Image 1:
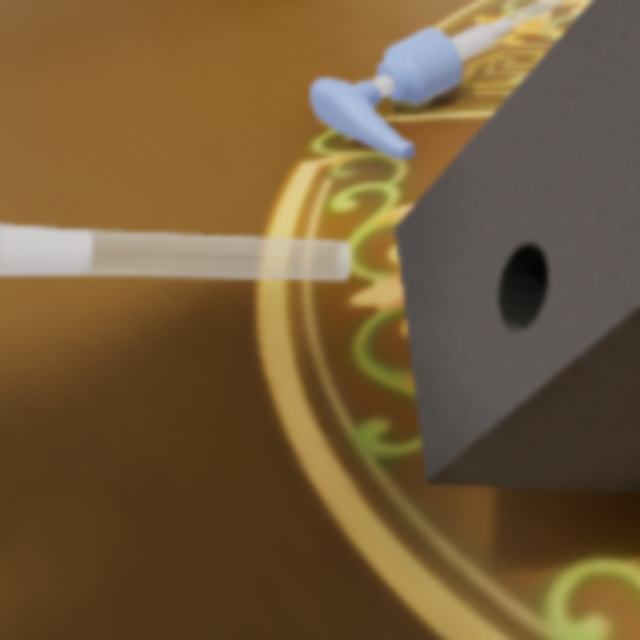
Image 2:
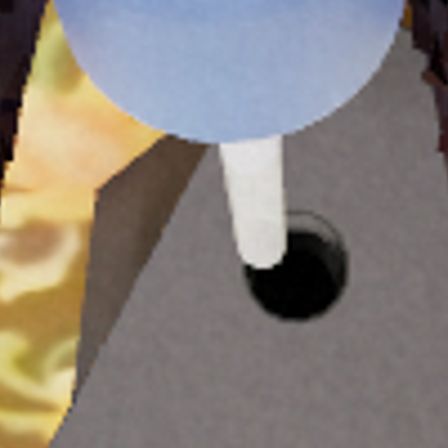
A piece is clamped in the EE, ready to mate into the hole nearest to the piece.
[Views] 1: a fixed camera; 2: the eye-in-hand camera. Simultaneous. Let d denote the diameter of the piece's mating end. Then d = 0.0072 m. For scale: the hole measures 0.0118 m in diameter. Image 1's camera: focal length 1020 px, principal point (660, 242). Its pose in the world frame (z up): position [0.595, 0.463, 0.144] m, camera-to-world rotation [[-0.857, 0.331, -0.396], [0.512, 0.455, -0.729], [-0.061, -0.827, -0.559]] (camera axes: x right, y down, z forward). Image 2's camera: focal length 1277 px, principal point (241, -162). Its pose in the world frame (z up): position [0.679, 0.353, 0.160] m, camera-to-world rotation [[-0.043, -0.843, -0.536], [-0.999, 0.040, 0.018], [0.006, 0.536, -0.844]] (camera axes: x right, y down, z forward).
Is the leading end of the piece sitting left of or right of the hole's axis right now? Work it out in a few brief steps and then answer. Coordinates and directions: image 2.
Leading end at (262, 243), hole at (295, 265)
Gap along the axis ≈ 27.7 mm
Pushed straight in, it lands at (266, 270)
Its miss has a component of 29.4 px left
Scale that way ≈ 8.58 px/mm
Offset = 29.4 / 8.58 = 3.4 mm
Final answer: left
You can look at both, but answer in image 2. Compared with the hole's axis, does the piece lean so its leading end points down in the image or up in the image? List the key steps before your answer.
Leading end at (262, 243)
50 mm back along its center line: (237, 27)
If it were straight, that would be at (247, 148)
The difference has a component of 122.5 px up in the image
At about 15.89 px/mm, that's 122.5 / 15.89 = 7.7 mm
Its back end leans asin(7.7 / 50) = 9° that way, so its leading end points down in the image
Final answer: down
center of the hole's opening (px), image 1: (522, 286)
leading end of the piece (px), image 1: (344, 261)
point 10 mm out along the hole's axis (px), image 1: (460, 274)
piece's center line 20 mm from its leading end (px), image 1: (163, 255)
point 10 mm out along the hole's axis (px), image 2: (296, 256)
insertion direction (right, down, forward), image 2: [0.03, 0.41, 0.91]
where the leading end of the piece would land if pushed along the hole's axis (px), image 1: (534, 295)
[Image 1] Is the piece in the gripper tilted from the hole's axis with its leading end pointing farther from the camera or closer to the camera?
closer
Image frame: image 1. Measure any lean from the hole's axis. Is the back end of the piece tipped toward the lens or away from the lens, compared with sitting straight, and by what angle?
Away from the lens, 3°
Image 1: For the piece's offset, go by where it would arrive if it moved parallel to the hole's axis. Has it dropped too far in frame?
Yes
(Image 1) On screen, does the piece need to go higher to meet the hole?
Yes
